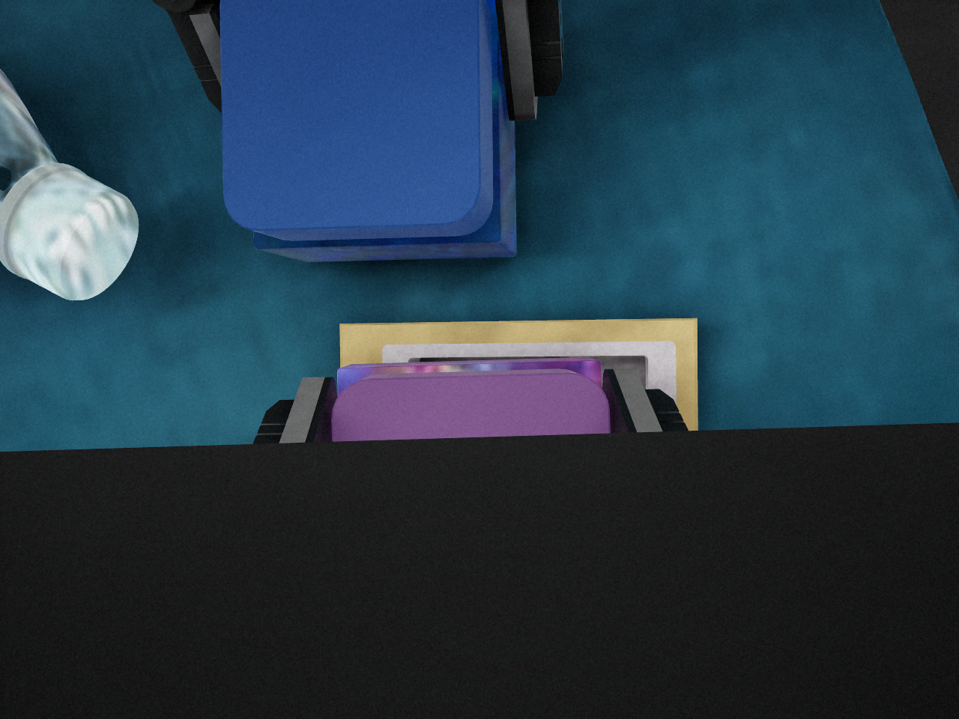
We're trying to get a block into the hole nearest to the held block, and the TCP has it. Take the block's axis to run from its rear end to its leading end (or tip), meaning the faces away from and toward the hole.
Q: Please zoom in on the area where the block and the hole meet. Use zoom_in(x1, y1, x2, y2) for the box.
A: zoom_in(230, 189, 760, 719)
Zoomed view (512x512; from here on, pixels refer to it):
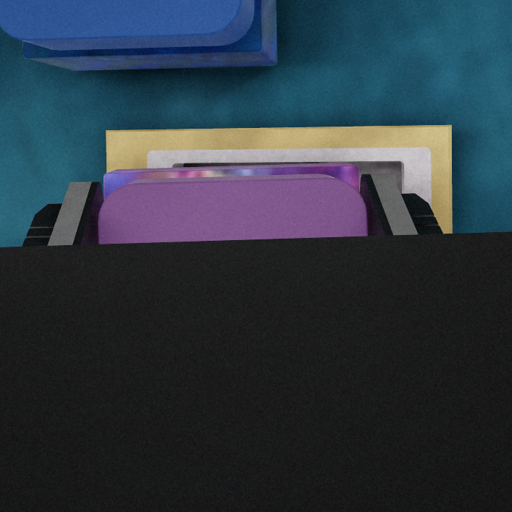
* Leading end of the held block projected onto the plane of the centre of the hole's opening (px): (236, 222)
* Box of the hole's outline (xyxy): [171, 160, 405, 282]
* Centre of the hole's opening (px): (286, 221)
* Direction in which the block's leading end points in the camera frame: [-0.01, -0.03, 1.00]
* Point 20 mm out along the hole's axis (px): (279, 229)
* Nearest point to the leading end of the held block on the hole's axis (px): (283, 224)
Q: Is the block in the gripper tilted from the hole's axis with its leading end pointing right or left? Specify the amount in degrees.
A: Left, 9.0°
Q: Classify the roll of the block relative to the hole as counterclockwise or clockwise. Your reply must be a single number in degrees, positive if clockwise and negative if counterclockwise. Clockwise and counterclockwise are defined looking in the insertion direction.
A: -0.9
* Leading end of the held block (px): (232, 225)
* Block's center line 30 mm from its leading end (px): (233, 238)
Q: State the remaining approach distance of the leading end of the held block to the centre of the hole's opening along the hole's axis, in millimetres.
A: Unclear when looking along the axis: roughly 2 to 26 mm. A side view would settle it.
